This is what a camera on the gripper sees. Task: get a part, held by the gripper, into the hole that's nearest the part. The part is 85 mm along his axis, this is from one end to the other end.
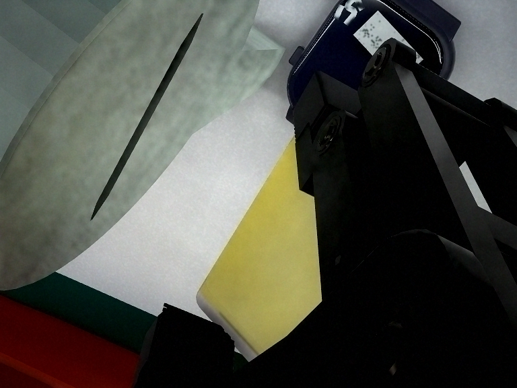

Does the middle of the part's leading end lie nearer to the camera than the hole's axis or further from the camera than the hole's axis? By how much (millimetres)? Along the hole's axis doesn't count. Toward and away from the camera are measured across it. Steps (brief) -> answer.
Leading end at (248, 210), hole at (141, 127)
Gap along the axis ≈ 27.9 mm
Pushed straight in, it lands at (142, 129)
Its miss has a component of 2.2 px further from the camera
Scale that way ≈ 1.46 px/mm
Offset = 2.2 / 1.46 = 1.5 mm
So: further, 1.5 mm
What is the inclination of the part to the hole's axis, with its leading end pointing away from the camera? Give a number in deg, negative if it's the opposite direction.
18
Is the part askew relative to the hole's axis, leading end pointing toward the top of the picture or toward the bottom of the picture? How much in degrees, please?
up, 6°
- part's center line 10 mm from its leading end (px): (282, 242)
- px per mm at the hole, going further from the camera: 1.5
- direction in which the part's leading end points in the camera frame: [-0.68, -0.63, 0.38]
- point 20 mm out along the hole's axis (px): (218, 185)
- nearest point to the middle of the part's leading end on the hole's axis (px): (248, 209)
